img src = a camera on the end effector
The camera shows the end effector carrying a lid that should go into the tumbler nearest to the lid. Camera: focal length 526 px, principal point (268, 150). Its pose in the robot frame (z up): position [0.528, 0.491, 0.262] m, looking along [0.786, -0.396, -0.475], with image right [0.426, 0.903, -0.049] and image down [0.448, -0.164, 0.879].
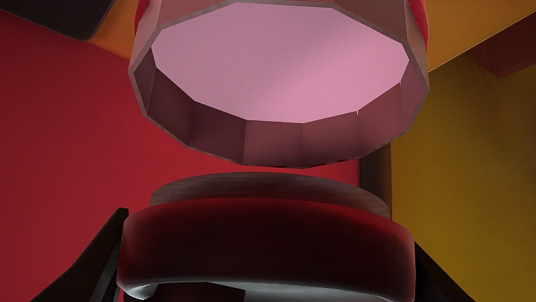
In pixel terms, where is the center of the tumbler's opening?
(277, 102)

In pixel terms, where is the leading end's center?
(269, 210)

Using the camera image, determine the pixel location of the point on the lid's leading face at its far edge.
(268, 236)

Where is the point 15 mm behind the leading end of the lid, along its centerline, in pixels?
(266, 260)

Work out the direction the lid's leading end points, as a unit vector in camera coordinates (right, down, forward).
[0.06, -0.93, 0.37]

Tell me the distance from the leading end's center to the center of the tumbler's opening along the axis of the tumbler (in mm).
17.4

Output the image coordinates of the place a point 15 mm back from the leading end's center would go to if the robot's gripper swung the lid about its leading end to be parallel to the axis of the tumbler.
(266, 258)

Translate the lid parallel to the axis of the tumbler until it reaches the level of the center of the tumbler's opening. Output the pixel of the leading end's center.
(271, 160)

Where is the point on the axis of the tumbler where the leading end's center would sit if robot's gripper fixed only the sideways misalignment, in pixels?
(274, 161)

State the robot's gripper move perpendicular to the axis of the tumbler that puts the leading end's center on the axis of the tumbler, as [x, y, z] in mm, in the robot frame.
[-29.6, 15.3, 0.0]

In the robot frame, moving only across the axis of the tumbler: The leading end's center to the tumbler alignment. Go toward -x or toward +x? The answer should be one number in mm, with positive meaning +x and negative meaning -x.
-29.6

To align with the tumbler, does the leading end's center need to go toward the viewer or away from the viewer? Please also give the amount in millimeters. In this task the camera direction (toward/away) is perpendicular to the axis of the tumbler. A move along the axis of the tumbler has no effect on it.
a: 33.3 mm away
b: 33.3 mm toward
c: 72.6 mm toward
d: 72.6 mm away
b

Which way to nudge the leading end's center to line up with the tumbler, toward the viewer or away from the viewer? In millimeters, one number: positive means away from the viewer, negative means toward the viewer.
-33.3

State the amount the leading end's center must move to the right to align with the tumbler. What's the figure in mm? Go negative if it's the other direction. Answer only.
0.7

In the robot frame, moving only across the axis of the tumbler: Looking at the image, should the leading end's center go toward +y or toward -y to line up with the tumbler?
+y

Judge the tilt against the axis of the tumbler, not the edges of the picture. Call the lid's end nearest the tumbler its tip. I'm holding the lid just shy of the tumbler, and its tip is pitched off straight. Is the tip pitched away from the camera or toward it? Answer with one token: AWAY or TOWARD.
TOWARD

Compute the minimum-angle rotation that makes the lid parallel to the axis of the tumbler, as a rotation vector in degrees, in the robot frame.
[-3, -6, 0]
